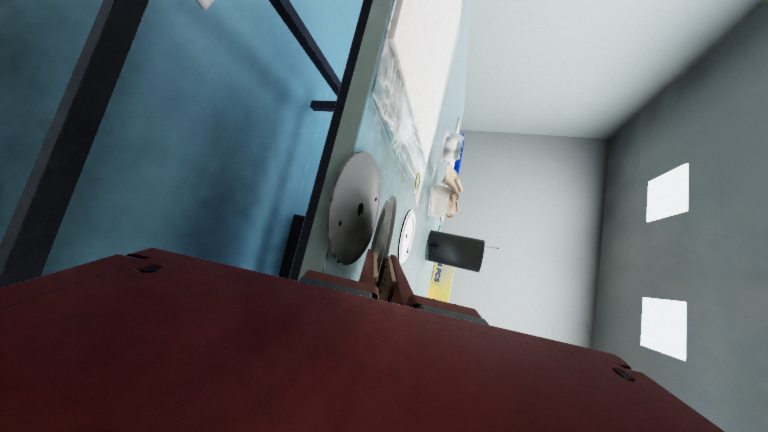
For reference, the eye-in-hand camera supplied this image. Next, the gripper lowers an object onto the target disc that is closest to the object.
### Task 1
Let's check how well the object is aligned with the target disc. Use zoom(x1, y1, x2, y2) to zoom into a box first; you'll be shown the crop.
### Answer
zoom(190, 20, 590, 420)
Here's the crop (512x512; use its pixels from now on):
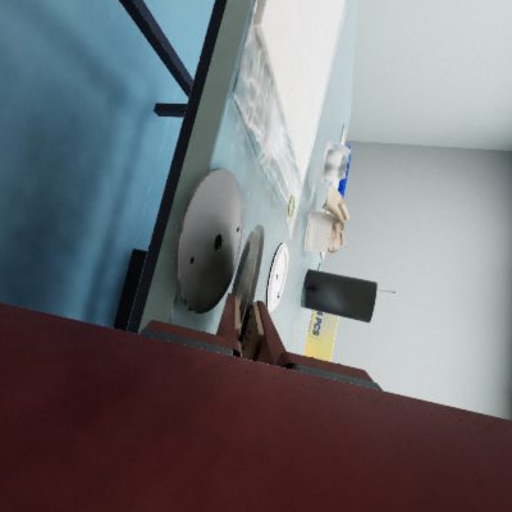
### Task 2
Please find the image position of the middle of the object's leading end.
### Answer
(234, 297)
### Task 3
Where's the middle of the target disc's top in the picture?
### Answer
(218, 242)
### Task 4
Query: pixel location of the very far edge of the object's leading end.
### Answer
(231, 290)
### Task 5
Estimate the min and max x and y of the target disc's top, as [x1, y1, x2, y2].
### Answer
[179, 168, 244, 314]
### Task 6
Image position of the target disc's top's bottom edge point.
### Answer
(202, 314)
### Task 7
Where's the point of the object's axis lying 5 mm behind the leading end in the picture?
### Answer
(242, 299)
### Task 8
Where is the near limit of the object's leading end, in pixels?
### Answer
(239, 307)
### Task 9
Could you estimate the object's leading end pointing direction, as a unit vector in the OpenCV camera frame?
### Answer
[-0.96, -0.25, -0.09]
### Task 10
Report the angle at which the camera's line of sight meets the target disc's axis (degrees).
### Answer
66.4
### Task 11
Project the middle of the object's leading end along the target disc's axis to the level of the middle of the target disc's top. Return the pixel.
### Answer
(205, 290)
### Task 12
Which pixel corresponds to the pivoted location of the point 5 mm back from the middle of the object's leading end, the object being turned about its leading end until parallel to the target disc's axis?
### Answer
(242, 299)
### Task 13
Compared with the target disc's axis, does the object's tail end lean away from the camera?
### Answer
yes
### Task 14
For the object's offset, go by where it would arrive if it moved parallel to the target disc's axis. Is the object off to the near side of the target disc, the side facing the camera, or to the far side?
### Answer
near
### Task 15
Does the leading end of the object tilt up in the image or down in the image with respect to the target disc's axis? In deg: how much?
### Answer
2.3° up
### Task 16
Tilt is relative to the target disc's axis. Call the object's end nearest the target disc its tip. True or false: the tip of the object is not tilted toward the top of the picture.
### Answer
False
